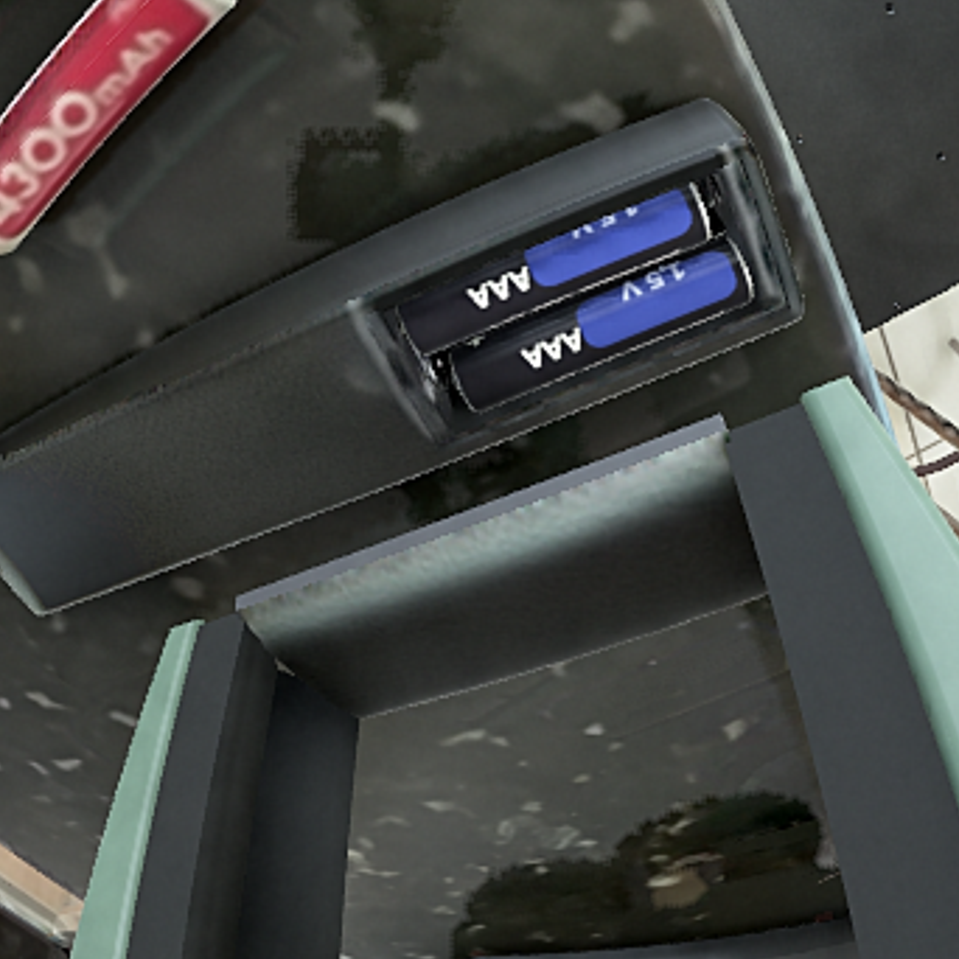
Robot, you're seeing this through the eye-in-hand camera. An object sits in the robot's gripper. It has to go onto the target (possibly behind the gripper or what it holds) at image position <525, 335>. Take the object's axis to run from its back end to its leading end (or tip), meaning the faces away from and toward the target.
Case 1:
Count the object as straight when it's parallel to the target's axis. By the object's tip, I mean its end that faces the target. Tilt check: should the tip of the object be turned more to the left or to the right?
left
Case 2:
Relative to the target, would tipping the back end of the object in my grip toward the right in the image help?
Yes
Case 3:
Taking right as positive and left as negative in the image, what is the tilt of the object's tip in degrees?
3°
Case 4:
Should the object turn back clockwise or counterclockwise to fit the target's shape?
clockwise
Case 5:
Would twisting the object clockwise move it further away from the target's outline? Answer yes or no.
No
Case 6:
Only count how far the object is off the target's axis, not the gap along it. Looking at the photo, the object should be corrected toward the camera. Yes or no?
Yes
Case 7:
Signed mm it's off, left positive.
5.5 mm
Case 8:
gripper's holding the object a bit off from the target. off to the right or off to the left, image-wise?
to the left
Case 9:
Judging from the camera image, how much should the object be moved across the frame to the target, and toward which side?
5.5 mm toward the right
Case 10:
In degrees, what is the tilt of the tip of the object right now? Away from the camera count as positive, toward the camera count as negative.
-10°
